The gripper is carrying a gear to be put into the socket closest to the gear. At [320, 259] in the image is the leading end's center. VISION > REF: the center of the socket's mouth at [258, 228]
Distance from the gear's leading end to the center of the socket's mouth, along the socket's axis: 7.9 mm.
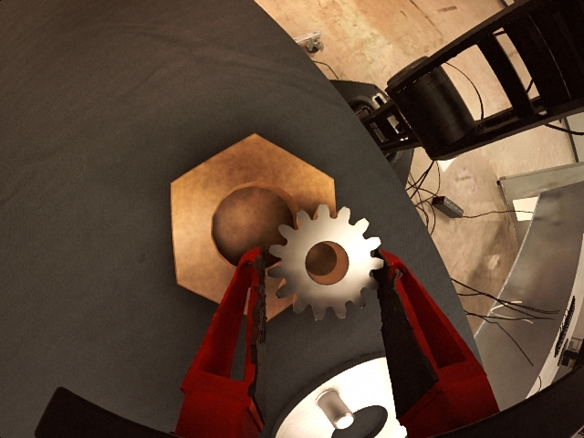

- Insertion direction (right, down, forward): [-0.28, 0.02, 0.96]
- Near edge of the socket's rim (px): [212, 215]
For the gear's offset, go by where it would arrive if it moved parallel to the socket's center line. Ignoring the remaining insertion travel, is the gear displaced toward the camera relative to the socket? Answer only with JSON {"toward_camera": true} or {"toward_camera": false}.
{"toward_camera": false}
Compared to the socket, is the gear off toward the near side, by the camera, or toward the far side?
Toward the far side, 29.4 mm.
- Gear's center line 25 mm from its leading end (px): [327, 263]
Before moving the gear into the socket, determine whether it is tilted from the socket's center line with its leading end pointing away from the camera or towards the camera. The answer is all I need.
Away
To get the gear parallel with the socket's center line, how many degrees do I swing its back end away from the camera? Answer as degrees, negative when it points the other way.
18
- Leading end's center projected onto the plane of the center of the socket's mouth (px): [314, 257]
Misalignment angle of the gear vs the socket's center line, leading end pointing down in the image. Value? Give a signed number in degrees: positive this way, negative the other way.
0
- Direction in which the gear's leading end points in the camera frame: [0.02, 0.11, 0.99]
